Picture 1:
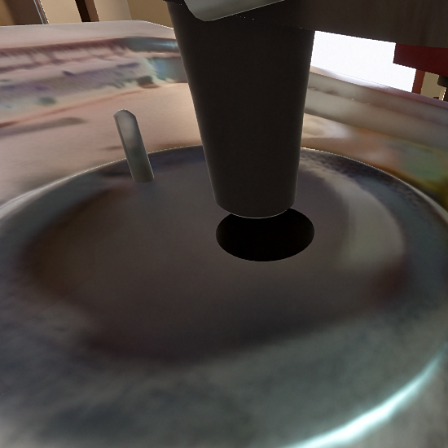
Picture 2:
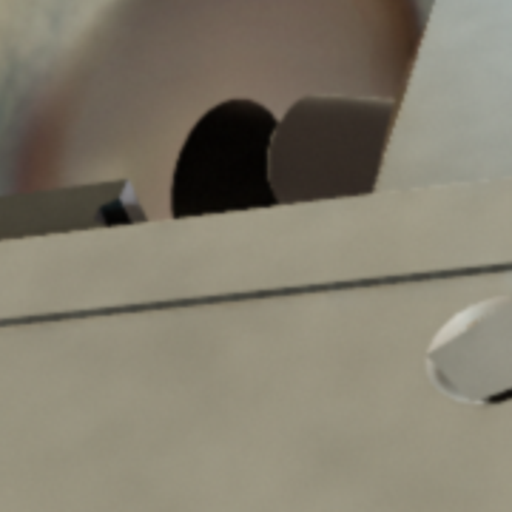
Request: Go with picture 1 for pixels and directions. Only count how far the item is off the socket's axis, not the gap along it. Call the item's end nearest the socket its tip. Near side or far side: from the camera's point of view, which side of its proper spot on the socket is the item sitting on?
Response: Near side

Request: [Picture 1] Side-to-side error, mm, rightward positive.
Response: -1.8 mm
